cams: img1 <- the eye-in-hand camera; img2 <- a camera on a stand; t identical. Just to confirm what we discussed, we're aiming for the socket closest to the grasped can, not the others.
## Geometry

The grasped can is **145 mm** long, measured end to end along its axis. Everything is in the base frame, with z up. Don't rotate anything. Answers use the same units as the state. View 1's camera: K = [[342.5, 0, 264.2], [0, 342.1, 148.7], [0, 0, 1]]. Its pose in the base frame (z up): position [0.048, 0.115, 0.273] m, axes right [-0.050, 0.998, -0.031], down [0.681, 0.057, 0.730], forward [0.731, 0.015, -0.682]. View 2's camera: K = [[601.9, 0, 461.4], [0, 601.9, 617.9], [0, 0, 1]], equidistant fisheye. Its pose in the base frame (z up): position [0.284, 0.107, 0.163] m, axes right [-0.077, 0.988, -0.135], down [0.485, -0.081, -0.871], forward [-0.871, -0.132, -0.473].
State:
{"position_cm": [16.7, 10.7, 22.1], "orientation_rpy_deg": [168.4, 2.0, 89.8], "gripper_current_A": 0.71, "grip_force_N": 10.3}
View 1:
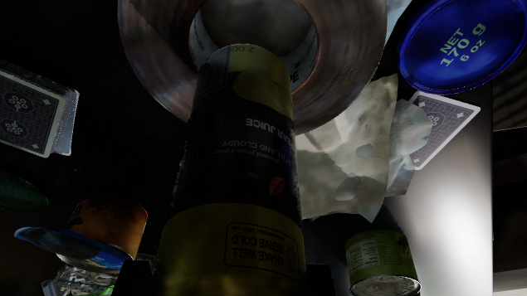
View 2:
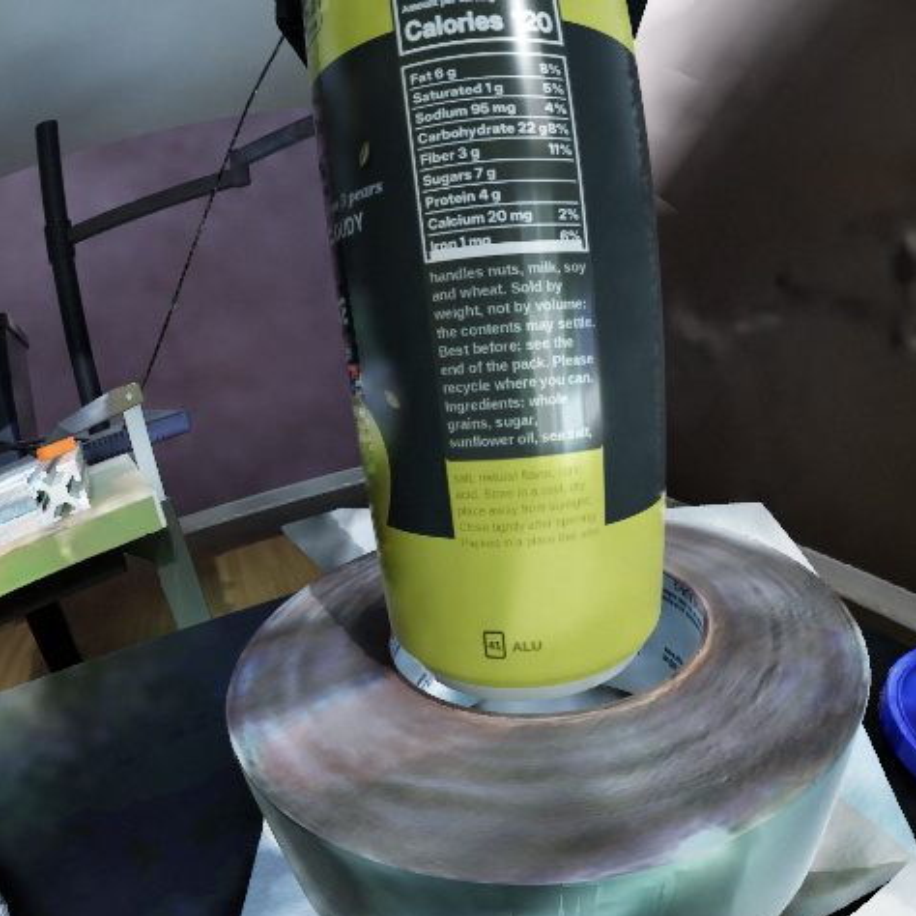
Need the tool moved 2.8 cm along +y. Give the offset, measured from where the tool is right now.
[0.0, 2.8, 0.0]
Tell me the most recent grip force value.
10.3 N
